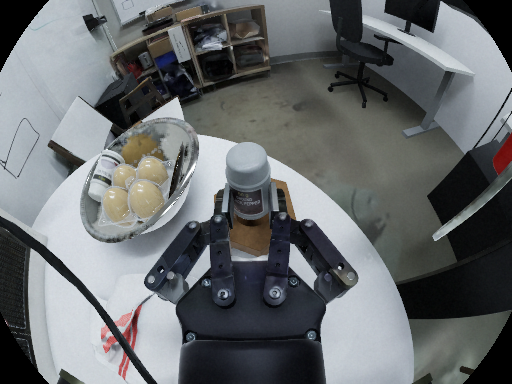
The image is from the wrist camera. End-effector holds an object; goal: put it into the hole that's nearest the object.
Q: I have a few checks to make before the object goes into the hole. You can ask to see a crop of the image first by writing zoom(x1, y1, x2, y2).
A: zoom(180, 130, 310, 260)
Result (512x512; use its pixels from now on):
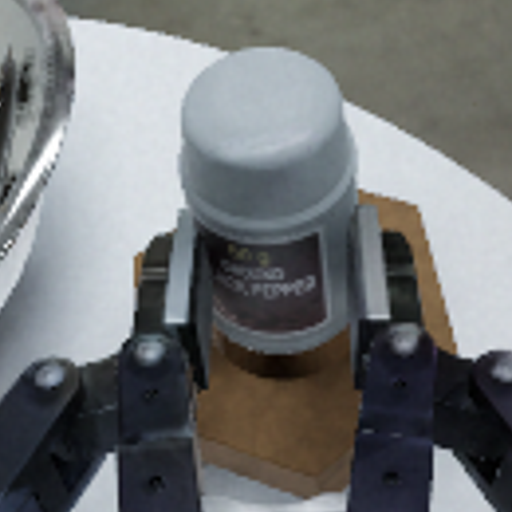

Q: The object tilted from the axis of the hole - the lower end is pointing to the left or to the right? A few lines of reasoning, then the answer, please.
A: Lower end at [282, 278]
50 mm back along its center line: [268, 158]
If it were straight, that would be at [254, 164]
The difference has a component of 15.3 px to the right
At about 4.8 px/mm, that's 15.3 / 4.8 = 3.2 mm
Its top leans asin(3.2 / 50) = 4° that way, so its lower end points to the left
Final answer: left

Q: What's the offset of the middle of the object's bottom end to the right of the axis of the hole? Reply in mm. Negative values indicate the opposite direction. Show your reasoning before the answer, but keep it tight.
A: Lower end at [282, 278], hole at [286, 304]
Gap along the axis ≈ 14.7 mm
Pushed straight in, it lands at [289, 303]
Its miss has a component of 2.9 px to the right
Scale that way ≈ 3.58 px/mm
Offset = 2.9 / 3.58 = 0.8 mm
Final answer: 0.8
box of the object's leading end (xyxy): [200, 209, 366, 355]
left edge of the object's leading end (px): [200, 296]
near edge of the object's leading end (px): [302, 352]
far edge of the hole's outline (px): [269, 237]
